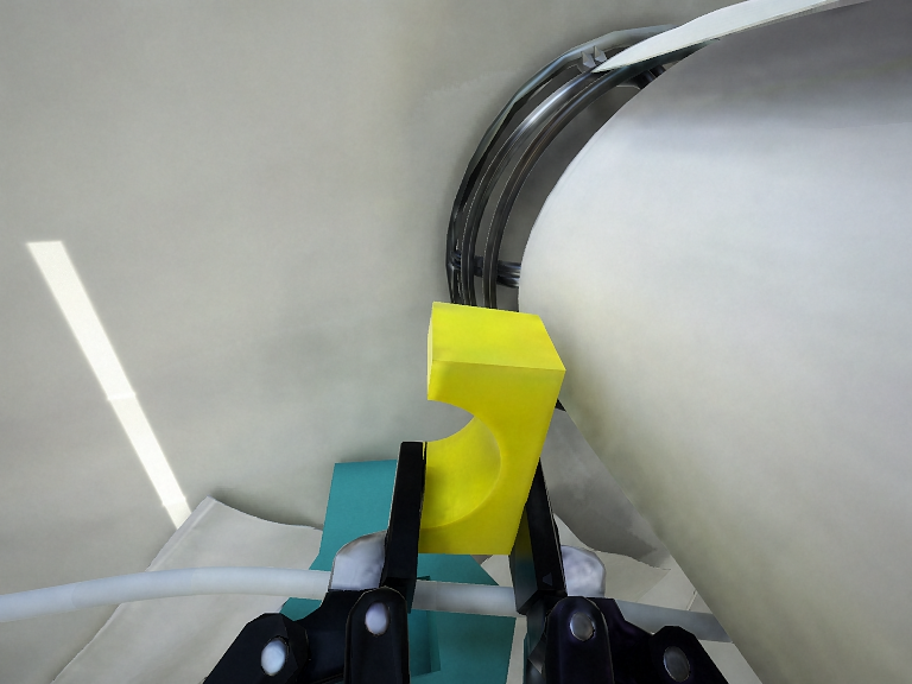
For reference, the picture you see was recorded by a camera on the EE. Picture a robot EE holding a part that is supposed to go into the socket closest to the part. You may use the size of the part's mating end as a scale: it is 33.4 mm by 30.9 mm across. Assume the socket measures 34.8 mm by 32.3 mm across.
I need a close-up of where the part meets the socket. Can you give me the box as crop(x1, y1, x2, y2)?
crop(190, 204, 670, 684)
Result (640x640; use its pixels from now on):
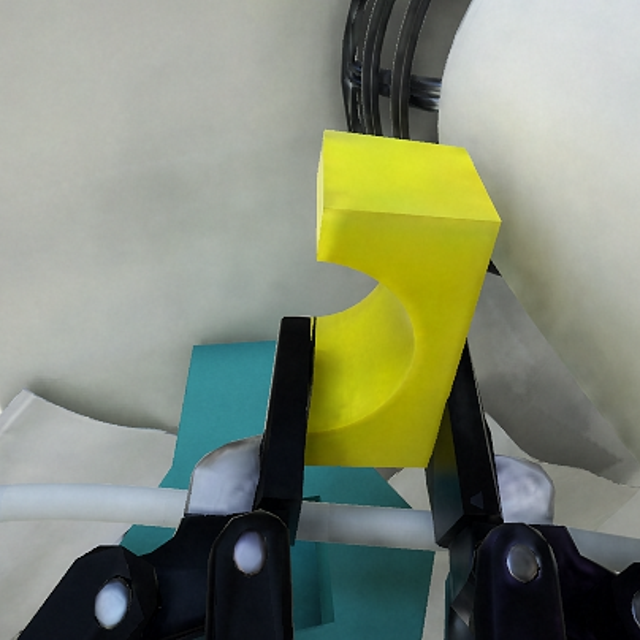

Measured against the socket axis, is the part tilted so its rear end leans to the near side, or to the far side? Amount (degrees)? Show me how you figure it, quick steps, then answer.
Leading end at (361, 403)
50 mm back along its center line: (397, 222)
If it were straight, that would be at (398, 223)
The difference has a component of 0.5 px to the far side
At about 2.62 px/mm, that's 0.5 / 2.62 = 0.2 mm
Its rear end leans asin(0.2 / 50) = 0° that way
Answer: 0°

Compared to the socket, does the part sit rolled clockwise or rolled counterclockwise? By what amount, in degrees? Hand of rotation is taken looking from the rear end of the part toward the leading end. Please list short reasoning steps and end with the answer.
Across its leading end, its midline runs from (295, 399) to (424, 406)
Matched to the socket, that would run from (296, 409) to (421, 397)
So it's rolled about 11° clockwise
Answer: Clockwise, 11°

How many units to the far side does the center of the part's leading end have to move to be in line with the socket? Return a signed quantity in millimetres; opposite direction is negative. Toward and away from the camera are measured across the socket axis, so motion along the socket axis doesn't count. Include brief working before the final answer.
Leading end at (361, 403), socket at (276, 561)
Gap along the axis ≈ 65.1 mm
Pushed straight in, it lands at (329, 559)
Its miss has a component of 11.7 px to the far side
Scale that way ≈ 3.77 px/mm
Offset = 11.7 / 3.77 = 3.1 mm
Answer: -3.1

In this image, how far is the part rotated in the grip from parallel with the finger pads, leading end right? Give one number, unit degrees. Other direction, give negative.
-1

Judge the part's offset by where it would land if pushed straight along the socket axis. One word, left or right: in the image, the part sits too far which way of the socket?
right

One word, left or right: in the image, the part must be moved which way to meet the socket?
left

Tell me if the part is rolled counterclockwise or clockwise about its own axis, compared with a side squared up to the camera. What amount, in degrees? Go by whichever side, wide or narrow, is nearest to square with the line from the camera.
Counterclockwise, 13°
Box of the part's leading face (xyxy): [293, 347, 425, 470]
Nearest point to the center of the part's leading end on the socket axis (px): (296, 403)
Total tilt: 0°
